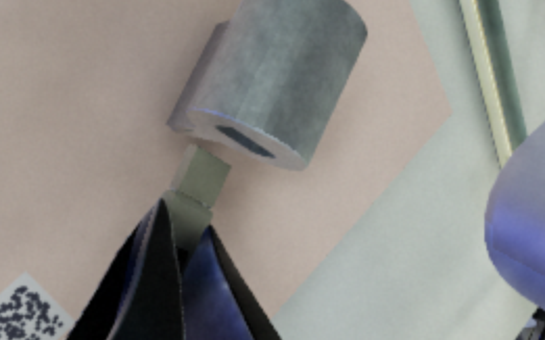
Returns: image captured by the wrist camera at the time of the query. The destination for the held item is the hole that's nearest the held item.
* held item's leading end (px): (210, 155)
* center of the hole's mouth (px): (245, 142)
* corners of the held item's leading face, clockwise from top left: (188, 143), (198, 145), (232, 166), (222, 164)
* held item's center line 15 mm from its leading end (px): (185, 209)
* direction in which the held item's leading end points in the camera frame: [0.41, -0.90, 0.14]
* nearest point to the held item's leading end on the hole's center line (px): (233, 166)
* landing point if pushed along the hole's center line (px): (222, 131)

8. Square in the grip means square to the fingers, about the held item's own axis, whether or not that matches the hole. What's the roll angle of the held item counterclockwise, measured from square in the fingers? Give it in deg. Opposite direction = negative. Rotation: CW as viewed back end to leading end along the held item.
-7

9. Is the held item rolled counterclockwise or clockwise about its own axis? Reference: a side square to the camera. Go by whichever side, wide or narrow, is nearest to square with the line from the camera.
clockwise

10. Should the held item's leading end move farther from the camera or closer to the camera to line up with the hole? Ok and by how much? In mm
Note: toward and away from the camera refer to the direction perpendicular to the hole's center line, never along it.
Hard to tell from this view: somewhere between 6.0 mm closer and 5.0 mm farther. I'd look again from closer, or from another side.

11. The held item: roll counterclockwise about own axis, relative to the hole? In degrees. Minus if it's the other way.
-2

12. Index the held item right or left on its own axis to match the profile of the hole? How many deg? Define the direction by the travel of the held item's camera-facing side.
2° left
